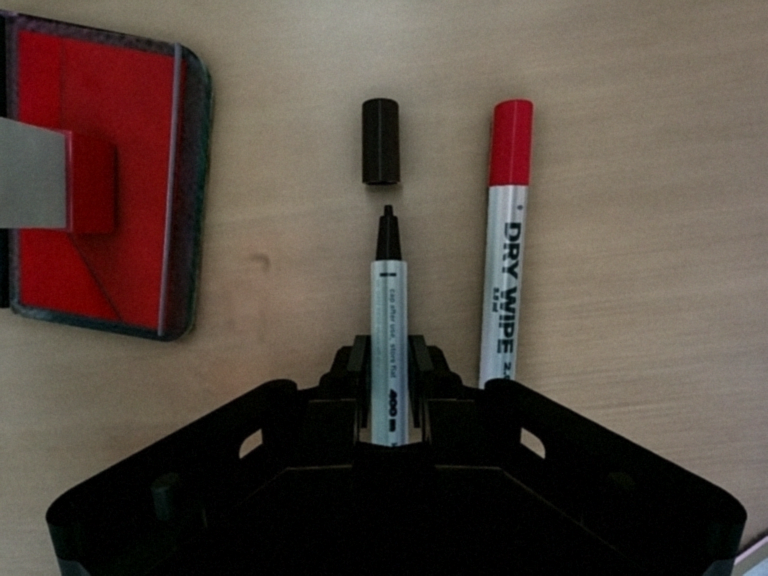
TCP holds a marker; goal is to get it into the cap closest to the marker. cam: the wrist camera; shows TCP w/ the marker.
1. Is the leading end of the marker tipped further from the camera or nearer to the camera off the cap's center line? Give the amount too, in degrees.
13° further

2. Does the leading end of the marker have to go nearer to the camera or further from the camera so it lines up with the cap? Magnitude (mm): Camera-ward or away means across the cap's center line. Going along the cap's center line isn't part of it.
Unclear from this view: probably between 15 mm nearer and 1 mm further. I'd look again from closer, or from another side.

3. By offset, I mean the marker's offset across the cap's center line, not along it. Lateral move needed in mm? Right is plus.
-3 mm
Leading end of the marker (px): (388, 205)
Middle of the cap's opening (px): (381, 183)
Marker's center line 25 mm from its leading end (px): (388, 262)
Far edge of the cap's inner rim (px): (381, 185)
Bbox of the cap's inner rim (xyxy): [364, 181, 398, 185]
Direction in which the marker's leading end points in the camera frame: [-0.01, -1.00, 0.05]
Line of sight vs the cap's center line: 84°
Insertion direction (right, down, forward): [-0.02, -0.98, -0.18]

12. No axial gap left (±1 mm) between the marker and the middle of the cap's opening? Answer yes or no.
No
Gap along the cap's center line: 9 mm
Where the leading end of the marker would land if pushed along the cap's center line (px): (388, 183)
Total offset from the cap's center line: 3 mm
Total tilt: 13°
